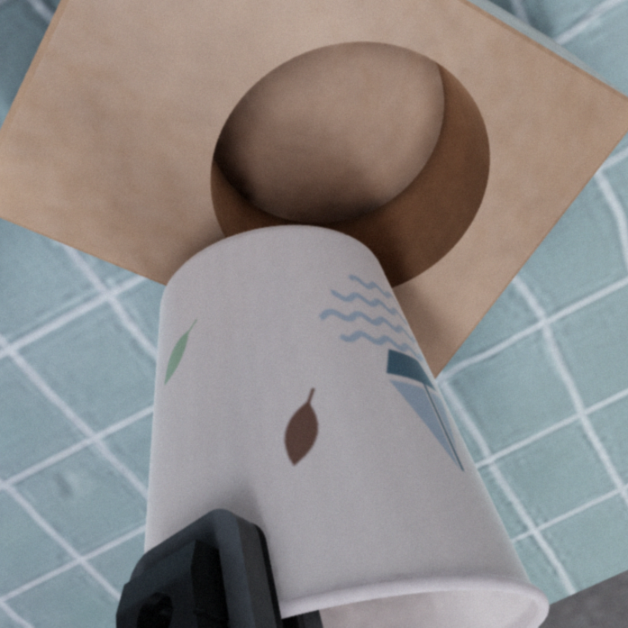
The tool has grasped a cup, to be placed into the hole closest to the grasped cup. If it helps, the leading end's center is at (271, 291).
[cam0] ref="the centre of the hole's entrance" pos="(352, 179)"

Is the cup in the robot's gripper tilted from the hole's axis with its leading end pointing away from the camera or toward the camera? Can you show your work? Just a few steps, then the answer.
Leading end at (271, 291)
50 mm back along its center line: (312, 502)
If it were straight, that would be at (298, 445)
The difference has a component of 74.1 px away from the camera
At about 3.95 px/mm, that's 74.1 / 3.95 = 18.8 mm
Its back end leans asin(18.8 / 50) = 22° that way, so its leading end points toward the camera
Answer: Toward
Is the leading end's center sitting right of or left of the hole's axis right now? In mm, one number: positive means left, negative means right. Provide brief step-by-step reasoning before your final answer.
Leading end at (271, 291), hole at (352, 179)
Gap along the axis ≈ 11.5 mm
Pushed straight in, it lands at (267, 265)
Its miss has a component of 105.1 px left
Scale that way ≈ 4.19 px/mm
Offset = 105.1 / 4.19 = 25.1 mm
Answer: 25.1
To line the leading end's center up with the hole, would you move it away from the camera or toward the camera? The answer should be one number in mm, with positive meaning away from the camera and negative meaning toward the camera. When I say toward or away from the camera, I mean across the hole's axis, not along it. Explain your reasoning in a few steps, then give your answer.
Leading end at (271, 291), hole at (352, 179)
Gap along the axis ≈ 11.5 mm
Pushed straight in, it lands at (267, 265)
Its miss has a component of 59.7 px away from the camera
Scale that way ≈ 3.63 px/mm
Offset = 59.7 / 3.63 = 16.4 mm
Answer: -16.4
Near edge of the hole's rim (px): (319, 47)
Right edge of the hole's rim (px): (488, 140)
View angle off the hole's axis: 28°
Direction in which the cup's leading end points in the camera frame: [-0.17, -0.75, 0.65]
